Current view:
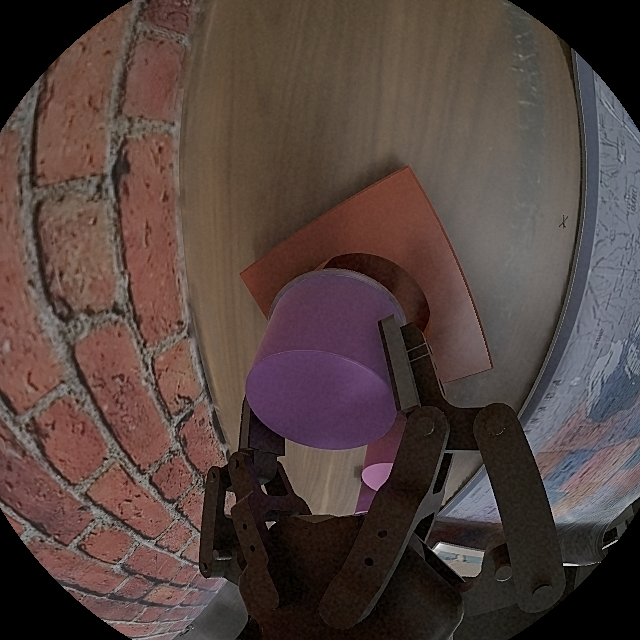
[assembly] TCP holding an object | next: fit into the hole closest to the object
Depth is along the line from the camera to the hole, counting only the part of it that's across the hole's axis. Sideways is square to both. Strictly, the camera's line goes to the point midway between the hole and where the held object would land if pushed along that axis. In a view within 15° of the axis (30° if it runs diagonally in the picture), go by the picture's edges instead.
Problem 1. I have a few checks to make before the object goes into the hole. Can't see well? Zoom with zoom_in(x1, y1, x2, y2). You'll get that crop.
zoom_in(240, 190, 510, 460)
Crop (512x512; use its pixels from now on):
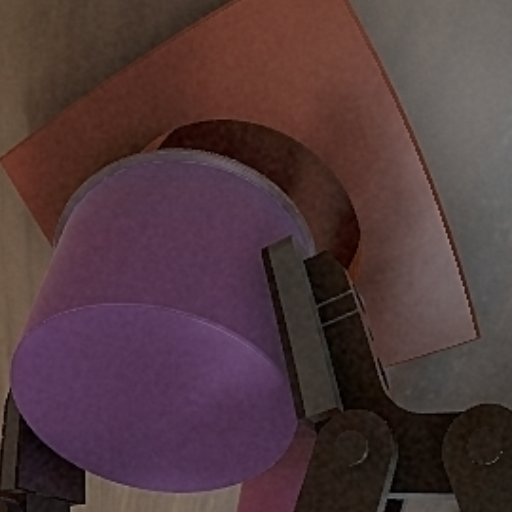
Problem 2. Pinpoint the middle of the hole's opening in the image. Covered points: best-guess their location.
(229, 250)
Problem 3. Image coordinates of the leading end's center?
(182, 274)
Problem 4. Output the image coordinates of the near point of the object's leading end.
(248, 164)
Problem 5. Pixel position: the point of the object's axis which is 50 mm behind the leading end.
(149, 410)
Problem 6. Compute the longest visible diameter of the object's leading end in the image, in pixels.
263 px
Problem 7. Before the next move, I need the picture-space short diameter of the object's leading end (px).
218 px
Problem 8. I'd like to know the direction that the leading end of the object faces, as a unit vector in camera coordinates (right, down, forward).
[0.18, -0.52, 0.84]
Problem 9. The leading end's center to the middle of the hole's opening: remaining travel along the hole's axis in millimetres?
13.3 mm
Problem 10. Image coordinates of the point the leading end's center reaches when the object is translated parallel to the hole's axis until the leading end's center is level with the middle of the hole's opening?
(197, 253)
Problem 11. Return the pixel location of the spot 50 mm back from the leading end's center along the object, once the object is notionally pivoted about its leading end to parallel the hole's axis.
(102, 388)
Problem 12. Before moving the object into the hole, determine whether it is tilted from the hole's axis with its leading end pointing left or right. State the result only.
left
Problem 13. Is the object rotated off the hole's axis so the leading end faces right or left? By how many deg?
left, 12 degrees
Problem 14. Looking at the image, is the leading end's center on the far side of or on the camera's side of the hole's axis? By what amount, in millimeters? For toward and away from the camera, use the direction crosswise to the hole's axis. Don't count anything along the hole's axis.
far side, 7.1 mm
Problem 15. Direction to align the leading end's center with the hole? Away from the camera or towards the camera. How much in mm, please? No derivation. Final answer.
towards, 7.1 mm
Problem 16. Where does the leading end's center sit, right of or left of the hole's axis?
left
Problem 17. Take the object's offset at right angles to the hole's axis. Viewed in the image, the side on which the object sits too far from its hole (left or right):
Left
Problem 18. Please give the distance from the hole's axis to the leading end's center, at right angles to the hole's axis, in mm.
10.5 mm
